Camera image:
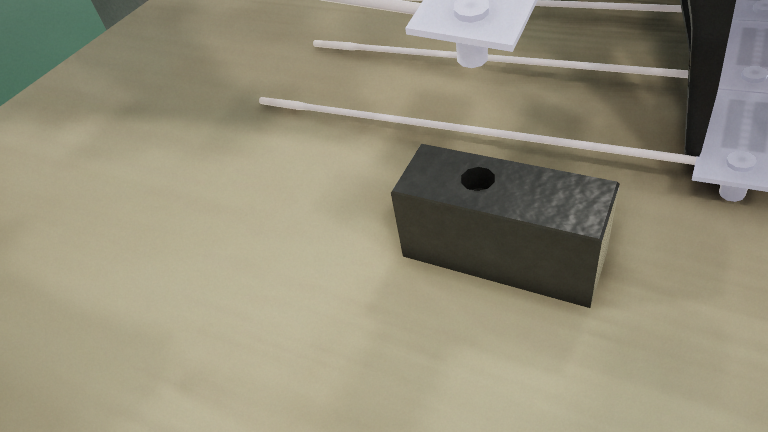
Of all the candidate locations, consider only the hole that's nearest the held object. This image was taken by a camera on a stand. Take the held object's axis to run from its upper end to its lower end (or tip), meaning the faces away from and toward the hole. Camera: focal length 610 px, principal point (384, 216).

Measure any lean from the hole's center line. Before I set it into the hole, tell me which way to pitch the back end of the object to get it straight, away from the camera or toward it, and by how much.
Away from the camera by 6.0°
